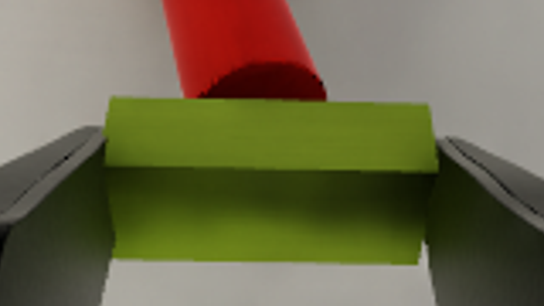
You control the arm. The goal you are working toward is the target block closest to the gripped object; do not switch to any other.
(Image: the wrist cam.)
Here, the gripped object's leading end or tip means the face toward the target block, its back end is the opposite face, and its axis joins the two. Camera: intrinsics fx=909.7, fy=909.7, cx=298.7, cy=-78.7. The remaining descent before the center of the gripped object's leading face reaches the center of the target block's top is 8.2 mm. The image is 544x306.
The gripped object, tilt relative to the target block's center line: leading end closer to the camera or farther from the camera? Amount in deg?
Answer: closer, 8 degrees
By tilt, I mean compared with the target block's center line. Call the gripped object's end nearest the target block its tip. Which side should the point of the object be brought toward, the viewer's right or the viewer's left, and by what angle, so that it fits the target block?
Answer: The viewer's left, 16°
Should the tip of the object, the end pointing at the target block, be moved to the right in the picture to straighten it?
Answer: No
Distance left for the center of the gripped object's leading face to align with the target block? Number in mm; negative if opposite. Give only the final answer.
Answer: -0.3
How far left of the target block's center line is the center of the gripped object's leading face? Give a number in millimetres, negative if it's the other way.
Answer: 0.3
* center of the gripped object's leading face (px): [268, 149]
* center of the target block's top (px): [260, 117]
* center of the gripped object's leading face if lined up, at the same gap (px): [271, 149]
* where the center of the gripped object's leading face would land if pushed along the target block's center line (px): [258, 117]
